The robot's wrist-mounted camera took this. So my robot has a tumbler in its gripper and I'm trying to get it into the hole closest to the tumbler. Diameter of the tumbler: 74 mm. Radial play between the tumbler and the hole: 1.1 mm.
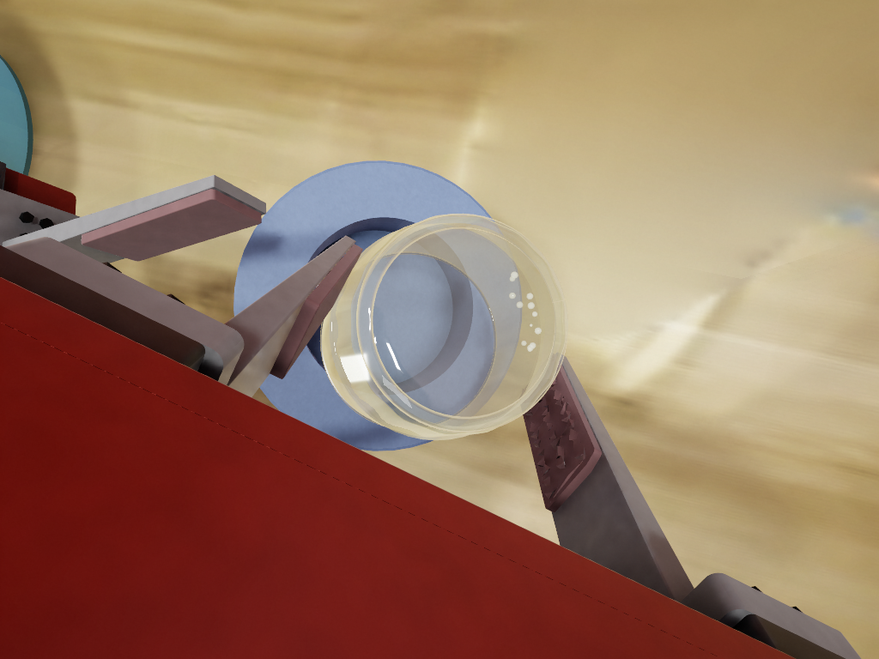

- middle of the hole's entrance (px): x=389, y=306
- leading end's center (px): x=411, y=339
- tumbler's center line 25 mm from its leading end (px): x=423, y=335
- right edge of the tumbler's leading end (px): x=496, y=338
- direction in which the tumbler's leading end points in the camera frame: [-0.23, 0.08, 0.97]
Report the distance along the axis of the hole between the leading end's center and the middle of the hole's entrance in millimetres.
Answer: Unclear when looking along the axis: about 1 to 24 mm. A side view would settle it.
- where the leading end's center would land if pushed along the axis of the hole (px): x=406, y=339
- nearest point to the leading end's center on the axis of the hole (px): x=393, y=305
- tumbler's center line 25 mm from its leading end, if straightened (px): x=425, y=341
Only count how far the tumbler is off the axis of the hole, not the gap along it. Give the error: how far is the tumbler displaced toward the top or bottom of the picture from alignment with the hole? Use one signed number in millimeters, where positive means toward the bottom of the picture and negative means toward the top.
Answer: +14.1 mm
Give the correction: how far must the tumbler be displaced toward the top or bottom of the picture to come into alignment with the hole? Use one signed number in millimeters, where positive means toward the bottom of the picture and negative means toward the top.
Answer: -14.1 mm
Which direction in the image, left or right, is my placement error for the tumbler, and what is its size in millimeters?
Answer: Right, 7.8 mm
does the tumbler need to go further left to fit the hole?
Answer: yes
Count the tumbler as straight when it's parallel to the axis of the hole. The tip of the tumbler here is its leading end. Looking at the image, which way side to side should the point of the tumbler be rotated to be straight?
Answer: Left
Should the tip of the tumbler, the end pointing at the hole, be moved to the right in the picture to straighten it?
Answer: No
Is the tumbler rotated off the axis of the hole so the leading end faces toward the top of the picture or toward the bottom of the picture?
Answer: down
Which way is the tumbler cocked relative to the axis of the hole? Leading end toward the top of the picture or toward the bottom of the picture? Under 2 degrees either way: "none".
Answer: down
